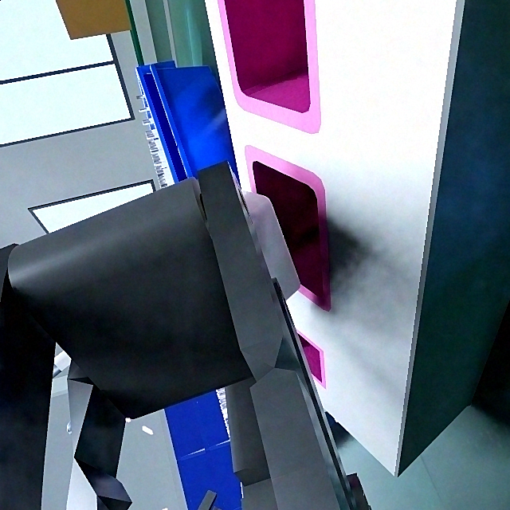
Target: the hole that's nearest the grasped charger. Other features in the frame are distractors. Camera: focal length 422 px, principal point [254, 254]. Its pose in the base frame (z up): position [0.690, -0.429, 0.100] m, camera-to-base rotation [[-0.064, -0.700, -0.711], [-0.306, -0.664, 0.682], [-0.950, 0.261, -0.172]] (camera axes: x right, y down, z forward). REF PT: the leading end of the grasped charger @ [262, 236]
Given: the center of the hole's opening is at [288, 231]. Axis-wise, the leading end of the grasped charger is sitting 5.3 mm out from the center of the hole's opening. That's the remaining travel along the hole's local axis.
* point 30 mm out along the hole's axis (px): [210, 276]
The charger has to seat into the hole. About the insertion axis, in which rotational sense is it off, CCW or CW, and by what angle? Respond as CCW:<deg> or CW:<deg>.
CCW:8
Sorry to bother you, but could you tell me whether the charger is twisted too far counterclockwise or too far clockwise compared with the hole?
Counterclockwise
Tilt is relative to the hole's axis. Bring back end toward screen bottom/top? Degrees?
Toward screen top, 8°
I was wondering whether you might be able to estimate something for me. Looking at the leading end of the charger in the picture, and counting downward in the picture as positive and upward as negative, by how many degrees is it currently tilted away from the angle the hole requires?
-8°
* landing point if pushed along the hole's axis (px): [275, 229]
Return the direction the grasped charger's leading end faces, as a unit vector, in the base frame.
[0.09, 0.44, -0.89]
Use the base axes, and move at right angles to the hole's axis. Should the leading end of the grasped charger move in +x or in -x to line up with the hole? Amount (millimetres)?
+x, 3.6 mm
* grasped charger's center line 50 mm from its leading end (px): [140, 336]
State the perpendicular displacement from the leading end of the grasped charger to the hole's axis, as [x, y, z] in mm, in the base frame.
[3.6, -6.3, -2.2]
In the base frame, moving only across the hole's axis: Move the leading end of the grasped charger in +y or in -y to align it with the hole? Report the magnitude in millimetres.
-y, 6.3 mm
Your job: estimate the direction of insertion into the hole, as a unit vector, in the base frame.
[0.00, 0.34, -0.94]
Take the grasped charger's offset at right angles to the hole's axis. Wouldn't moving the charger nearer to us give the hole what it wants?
Yes
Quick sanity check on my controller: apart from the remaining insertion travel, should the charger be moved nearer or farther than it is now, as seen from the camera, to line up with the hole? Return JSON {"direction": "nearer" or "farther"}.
{"direction": "nearer"}
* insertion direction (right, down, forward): [0.79, -0.47, 0.39]
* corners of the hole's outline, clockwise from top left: [250, 157], [316, 189], [323, 300], [268, 260]
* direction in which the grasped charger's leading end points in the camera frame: [0.71, -0.59, 0.39]
